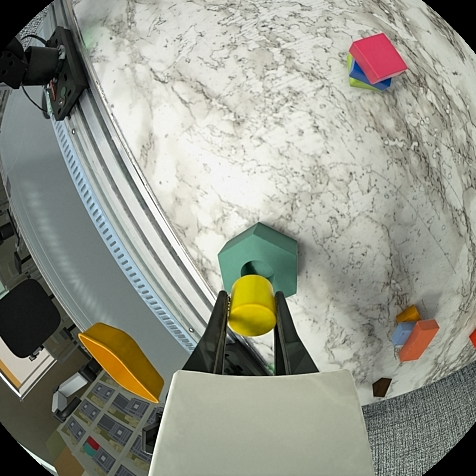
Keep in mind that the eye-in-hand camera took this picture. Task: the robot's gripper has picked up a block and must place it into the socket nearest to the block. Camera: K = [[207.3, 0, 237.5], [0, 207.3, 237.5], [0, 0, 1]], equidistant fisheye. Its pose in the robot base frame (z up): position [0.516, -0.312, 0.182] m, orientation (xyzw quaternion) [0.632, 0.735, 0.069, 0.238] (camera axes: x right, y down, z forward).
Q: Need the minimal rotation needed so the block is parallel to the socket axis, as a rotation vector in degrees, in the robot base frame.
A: [12, 2, 0]

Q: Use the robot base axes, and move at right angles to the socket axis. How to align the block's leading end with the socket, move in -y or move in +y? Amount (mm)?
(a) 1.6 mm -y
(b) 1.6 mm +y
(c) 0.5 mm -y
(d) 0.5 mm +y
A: a

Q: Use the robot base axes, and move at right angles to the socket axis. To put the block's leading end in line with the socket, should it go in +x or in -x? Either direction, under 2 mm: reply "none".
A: +x

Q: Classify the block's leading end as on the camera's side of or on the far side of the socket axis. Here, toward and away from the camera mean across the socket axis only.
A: camera's side

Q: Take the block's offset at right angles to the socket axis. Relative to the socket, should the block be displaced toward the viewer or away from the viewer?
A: Away from the viewer

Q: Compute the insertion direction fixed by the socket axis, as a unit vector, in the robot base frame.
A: [0.00, 0.00, -1.00]

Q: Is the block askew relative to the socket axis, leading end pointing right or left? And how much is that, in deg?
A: left, 12°

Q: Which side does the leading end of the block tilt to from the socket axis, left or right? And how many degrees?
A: left, 12°

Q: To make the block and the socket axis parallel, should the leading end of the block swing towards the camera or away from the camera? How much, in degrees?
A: towards, 3°

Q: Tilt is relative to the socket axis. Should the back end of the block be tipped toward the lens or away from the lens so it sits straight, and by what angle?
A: Away from the lens, 3°

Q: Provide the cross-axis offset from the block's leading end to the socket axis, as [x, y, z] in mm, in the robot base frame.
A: [11.9, -1.6, 0.0]
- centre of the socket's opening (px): (257, 275)
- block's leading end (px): (252, 291)
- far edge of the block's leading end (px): (247, 305)
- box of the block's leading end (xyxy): [231, 274, 272, 306]
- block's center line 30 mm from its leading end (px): (252, 321)
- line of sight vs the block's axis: 39°
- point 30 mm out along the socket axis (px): (250, 296)
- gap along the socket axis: 37.5 mm
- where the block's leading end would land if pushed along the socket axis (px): (261, 264)
